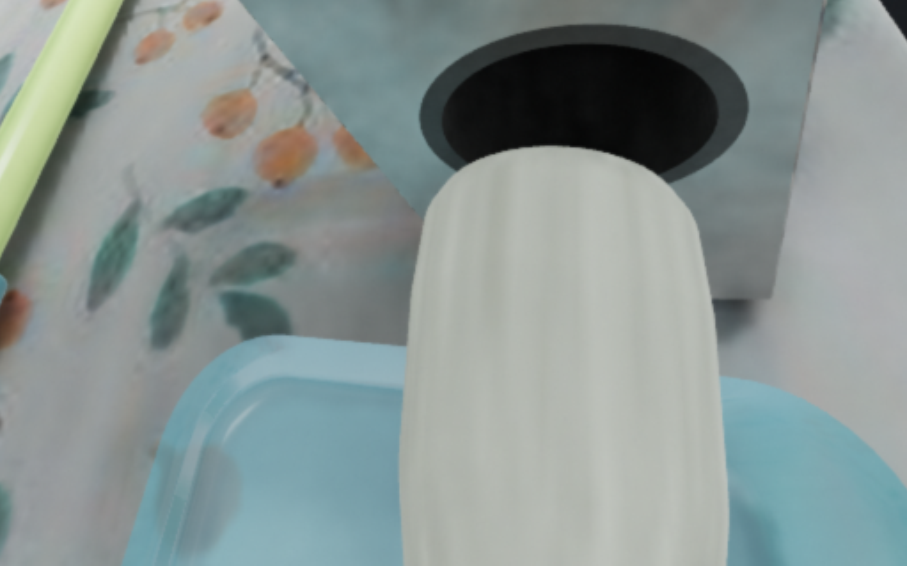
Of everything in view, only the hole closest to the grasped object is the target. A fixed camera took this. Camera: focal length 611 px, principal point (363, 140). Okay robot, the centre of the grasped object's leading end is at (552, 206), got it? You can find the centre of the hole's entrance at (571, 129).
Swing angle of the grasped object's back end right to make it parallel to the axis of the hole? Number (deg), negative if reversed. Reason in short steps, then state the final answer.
Leading end at (552, 206)
30 mm back along its center line: (551, 481)
If it were straight, that would be at (556, 484)
The difference has a component of 4.8 px left
At about 11.04 px/mm, that's 4.8 / 11.04 = 0.4 mm
Its back end leans asin(0.4 / 30) = 1° that way, so its leading end points right
Final answer: 1
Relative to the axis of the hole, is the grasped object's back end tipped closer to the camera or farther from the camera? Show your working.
If it were straight, the grasped object would be seen about 63° from end-on
It's seen about 60° from end-on
Its back end leans 63 - 60 = 3° closer to the camera, so its leading end points farther from the camera
Final answer: closer
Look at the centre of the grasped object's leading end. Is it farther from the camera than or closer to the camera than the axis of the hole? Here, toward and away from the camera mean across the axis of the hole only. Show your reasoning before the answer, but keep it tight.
Leading end at (552, 206), hole at (571, 129)
Gap along the axis ≈ 10.7 mm
Pushed straight in, it lands at (551, 133)
Its miss has a component of 3.2 px farther from the camera
Scale that way ≈ 4.22 px/mm
Offset = 3.2 / 4.22 = 0.8 mm
Final answer: farther
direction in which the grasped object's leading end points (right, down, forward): [0.18, -0.81, 0.56]
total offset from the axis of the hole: 2.5 mm
